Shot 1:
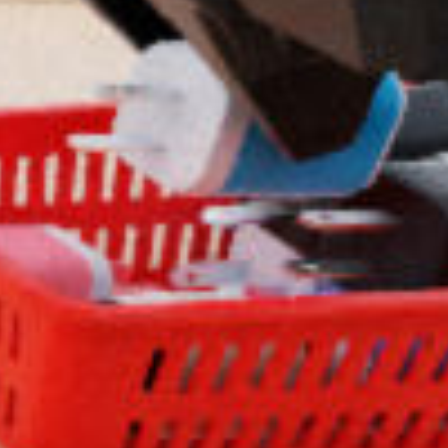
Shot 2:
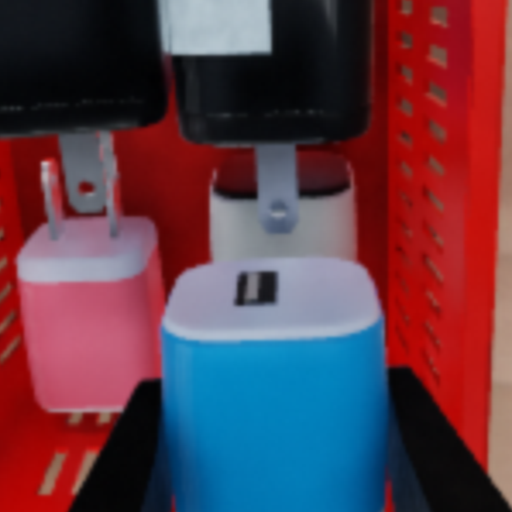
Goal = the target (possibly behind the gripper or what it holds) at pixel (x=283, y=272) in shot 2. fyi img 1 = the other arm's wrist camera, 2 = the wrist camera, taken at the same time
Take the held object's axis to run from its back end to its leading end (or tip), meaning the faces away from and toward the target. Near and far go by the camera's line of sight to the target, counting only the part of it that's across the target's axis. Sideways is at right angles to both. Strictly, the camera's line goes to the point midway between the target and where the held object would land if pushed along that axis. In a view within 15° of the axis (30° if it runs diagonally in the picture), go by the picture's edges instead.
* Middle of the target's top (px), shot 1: (193, 310)
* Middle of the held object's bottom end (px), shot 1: (229, 181)
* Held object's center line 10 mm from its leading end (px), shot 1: (243, 141)
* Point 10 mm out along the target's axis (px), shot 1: (203, 272)
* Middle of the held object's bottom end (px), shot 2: (277, 353)
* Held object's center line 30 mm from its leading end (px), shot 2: (276, 453)
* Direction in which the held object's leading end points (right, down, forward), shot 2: [0.02, -0.30, 0.95]
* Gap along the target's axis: 33.4 mm
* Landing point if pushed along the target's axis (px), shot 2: (281, 271)
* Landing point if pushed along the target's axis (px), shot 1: (194, 309)
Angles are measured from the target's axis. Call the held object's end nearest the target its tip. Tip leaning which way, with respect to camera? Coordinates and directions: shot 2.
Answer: Away from the camera.
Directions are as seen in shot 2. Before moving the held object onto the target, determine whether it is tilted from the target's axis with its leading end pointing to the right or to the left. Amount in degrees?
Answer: Left, 0.9°
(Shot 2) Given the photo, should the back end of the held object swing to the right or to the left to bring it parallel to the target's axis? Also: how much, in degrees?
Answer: Left, 0.9°
